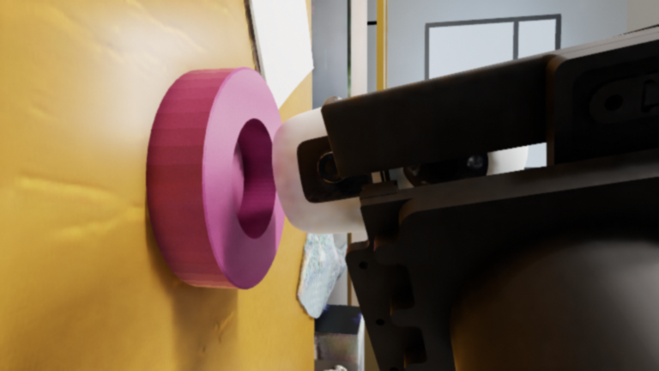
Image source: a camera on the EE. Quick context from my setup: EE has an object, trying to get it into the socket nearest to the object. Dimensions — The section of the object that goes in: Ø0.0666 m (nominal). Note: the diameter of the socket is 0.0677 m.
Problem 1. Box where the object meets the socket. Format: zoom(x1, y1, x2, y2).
zoom(160, 90, 400, 330)
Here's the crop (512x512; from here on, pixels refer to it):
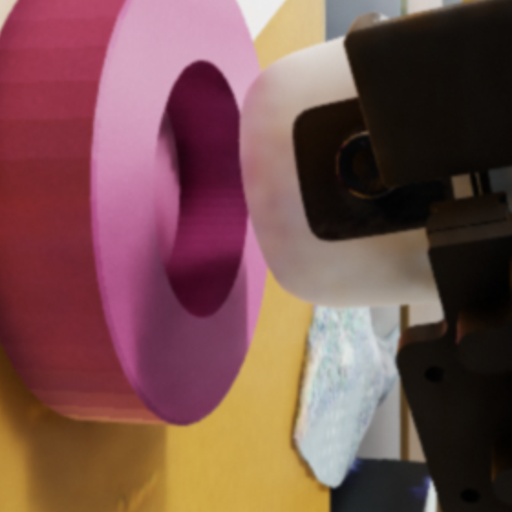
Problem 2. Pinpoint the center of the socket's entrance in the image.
(208, 189)
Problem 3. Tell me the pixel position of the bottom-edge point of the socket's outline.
(209, 317)
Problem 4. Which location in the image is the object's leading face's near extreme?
(239, 188)
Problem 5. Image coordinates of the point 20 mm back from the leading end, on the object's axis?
(352, 174)
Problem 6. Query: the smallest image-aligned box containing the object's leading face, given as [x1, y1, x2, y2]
[235, 79, 310, 297]
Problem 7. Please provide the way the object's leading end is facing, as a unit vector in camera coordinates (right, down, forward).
[-0.97, 0.17, 0.19]
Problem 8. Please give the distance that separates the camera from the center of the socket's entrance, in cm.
21.7 cm
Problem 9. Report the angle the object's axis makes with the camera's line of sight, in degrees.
73°
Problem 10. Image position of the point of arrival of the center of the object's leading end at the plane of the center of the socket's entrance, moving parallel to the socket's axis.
(201, 188)
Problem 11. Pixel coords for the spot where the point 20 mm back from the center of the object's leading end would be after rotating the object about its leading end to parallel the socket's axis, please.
(354, 188)
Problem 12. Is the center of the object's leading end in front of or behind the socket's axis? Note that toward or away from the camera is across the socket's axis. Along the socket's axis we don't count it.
in front
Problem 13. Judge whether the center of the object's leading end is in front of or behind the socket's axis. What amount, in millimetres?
in front, 6 mm
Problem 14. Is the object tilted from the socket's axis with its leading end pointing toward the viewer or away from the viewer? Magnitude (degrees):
away, 1°
